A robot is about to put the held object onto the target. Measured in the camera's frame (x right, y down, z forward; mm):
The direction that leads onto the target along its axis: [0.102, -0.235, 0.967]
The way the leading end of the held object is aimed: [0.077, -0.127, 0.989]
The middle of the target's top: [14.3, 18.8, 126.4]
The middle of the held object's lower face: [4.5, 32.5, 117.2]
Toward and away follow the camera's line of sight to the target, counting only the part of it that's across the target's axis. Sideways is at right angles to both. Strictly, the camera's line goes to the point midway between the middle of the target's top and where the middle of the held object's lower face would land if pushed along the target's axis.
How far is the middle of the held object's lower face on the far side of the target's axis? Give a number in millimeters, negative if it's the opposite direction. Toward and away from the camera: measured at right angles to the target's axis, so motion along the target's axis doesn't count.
11.4
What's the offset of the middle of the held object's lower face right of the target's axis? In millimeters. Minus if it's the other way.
-8.1
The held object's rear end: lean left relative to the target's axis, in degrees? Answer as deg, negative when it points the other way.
-1
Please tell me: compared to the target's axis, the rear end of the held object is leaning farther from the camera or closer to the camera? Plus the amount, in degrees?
closer, 6°
